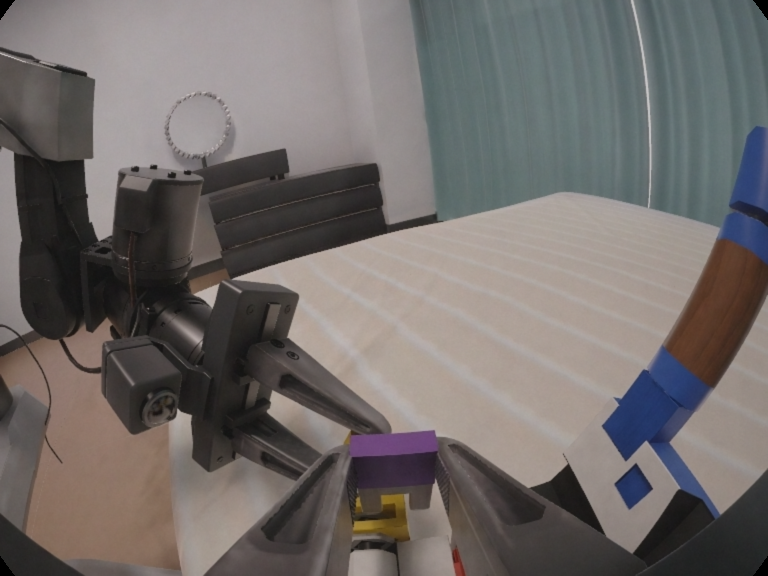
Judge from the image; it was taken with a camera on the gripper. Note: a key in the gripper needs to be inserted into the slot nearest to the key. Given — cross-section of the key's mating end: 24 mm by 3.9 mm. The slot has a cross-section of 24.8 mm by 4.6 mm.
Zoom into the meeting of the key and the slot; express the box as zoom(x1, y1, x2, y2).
zoom(300, 366, 510, 576)
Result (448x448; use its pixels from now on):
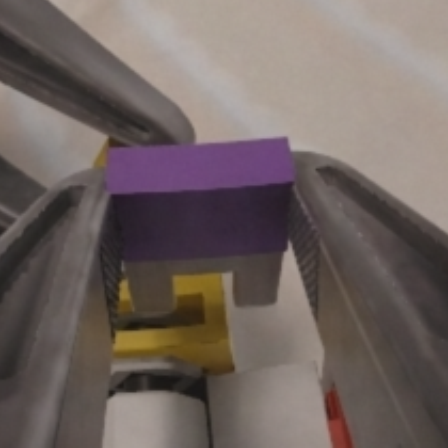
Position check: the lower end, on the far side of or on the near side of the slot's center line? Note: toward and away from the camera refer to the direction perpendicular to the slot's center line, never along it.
near side
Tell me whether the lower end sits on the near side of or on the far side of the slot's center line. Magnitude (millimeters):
near side, 3.8 mm
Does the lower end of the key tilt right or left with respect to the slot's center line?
left
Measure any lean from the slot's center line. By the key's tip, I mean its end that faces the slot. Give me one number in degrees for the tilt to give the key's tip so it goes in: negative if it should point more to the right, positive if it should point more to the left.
-5°
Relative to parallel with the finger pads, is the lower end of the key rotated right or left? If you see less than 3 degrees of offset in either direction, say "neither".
neither
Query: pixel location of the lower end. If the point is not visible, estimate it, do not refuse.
(204, 307)
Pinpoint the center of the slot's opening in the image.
(134, 314)
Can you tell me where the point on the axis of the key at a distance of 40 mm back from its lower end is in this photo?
(200, 176)
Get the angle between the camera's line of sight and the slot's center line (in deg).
27 degrees
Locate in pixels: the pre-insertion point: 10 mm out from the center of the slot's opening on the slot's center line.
(124, 290)
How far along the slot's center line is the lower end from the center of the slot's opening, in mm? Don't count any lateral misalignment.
2.5 mm
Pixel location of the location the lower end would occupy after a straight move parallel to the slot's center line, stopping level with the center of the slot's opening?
(206, 313)
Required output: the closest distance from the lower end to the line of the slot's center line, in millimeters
12.6 mm
